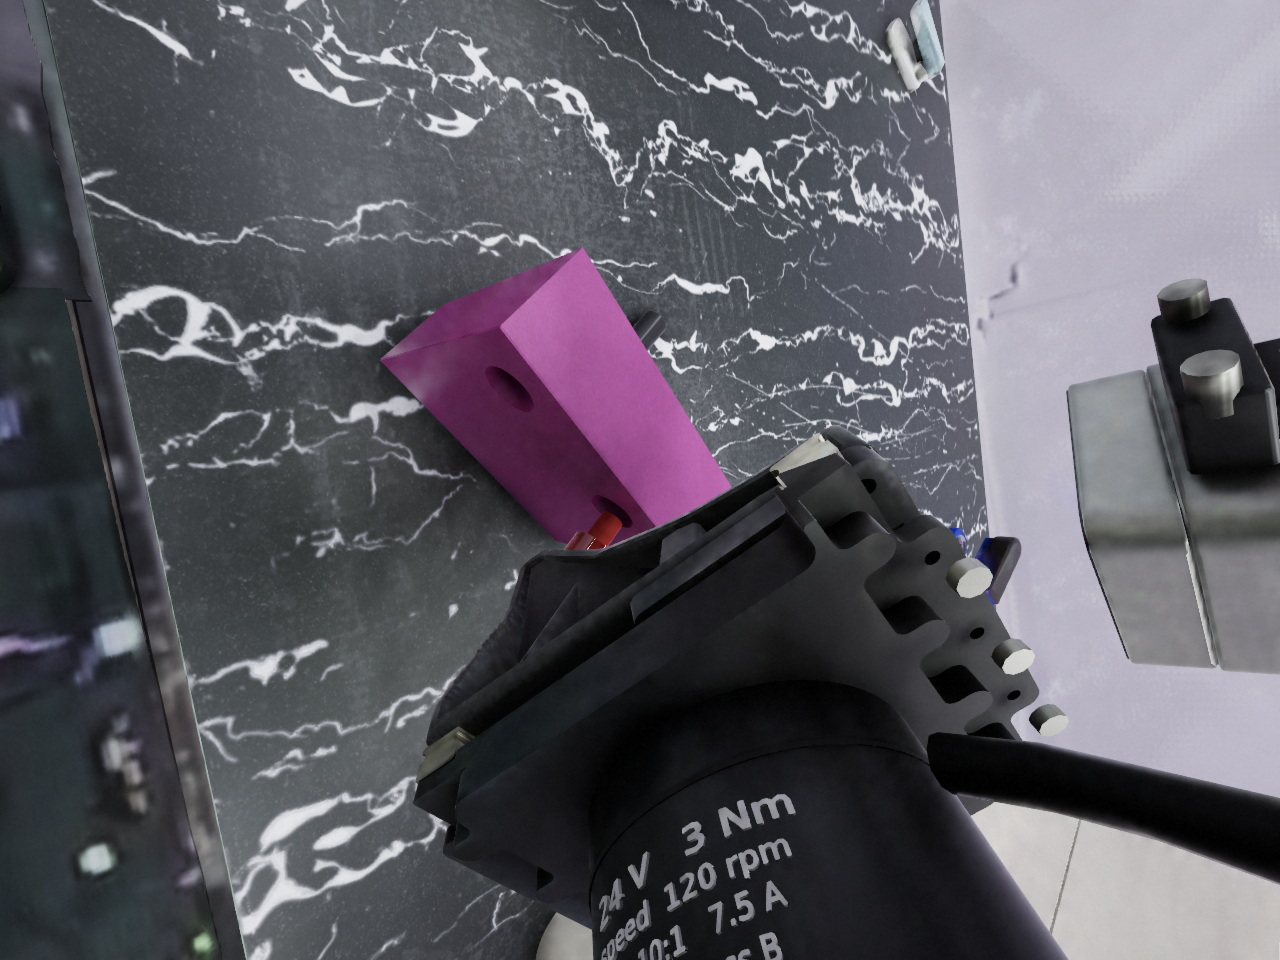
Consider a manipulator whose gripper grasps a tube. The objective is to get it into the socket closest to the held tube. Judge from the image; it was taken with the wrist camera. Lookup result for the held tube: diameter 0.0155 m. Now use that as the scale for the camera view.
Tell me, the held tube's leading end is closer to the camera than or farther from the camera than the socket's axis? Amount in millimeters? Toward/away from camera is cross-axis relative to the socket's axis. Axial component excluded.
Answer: 3.4 mm closer
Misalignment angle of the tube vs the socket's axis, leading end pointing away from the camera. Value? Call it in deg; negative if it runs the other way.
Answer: +1
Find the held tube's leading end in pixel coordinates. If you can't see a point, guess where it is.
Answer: [612, 519]
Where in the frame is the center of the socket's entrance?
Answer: [611, 511]
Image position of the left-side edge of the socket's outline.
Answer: [591, 496]
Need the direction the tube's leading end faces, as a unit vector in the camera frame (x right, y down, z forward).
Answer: [0.53, -0.73, 0.43]
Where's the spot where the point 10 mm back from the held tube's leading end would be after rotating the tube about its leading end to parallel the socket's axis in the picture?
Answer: [596, 540]
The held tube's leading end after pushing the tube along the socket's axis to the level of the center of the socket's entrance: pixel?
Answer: [617, 512]
